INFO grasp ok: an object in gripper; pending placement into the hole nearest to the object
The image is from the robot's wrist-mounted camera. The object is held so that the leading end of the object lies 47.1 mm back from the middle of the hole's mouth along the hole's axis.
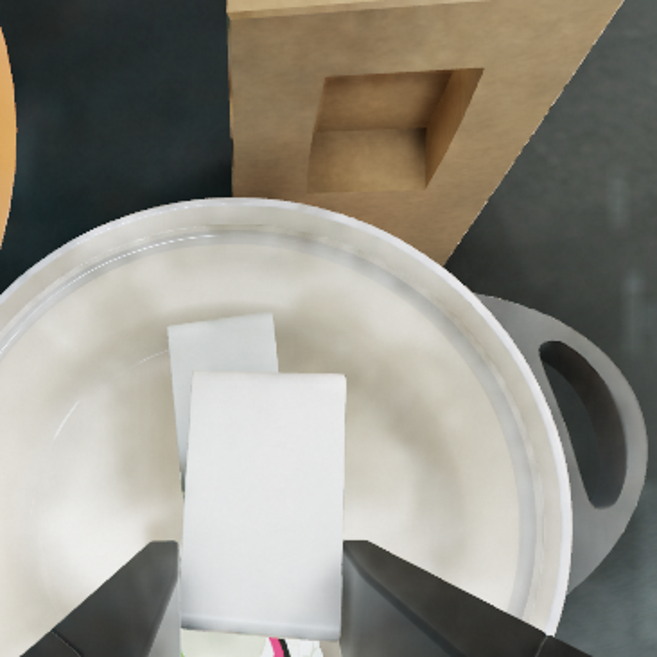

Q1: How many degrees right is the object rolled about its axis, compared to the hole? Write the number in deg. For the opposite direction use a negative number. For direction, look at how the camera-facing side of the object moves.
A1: +2

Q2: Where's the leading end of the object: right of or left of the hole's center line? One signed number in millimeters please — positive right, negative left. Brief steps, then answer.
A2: Leading end at [261, 405], hole at [381, 140]
Gap along the axis ≈ 47.1 mm
Pushed straight in, it lands at [272, 130]
Its miss has a component of 110.1 px left
Scale that way ≈ 6.2 px/mm
Offset = 110.1 / 6.2 = 17.8 mm
=> -17.8

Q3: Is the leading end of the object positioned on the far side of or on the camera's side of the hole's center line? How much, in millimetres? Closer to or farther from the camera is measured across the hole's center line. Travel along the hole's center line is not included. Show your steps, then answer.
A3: Leading end at [261, 405], hole at [381, 140]
Gap along the axis ≈ 47.1 mm
Pushed straight in, it lands at [272, 130]
Its miss has a component of 19.3 px towards the camera
Scale that way ≈ 3.12 px/mm
Offset = 19.3 / 3.12 = 6.2 mm
=> Camera's side, 6.2 mm

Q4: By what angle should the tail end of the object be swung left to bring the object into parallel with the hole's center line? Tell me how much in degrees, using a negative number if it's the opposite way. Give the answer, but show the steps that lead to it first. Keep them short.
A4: Leading end at [261, 405]
30 mm back along its center line: [253, 591]
If it were straight, that would be at [253, 591]
The difference has a component of 0.8 px right
At about 6.51 px/mm, that's 0.8 / 6.51 = 0.1 mm
Its tail end leans asin(0.1 / 30) = 0° that way
=> 0

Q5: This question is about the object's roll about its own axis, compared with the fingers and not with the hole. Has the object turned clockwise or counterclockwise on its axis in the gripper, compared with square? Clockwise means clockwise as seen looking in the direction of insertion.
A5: Counterclockwise

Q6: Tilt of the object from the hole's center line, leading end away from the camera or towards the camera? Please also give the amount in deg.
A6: Away, 6°

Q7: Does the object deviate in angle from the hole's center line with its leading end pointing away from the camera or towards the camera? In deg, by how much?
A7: Away, 6°
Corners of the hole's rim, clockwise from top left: [322, 77], [488, 67], [427, 189], [303, 193]
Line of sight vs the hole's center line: 62°
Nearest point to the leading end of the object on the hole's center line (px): [374, 413]
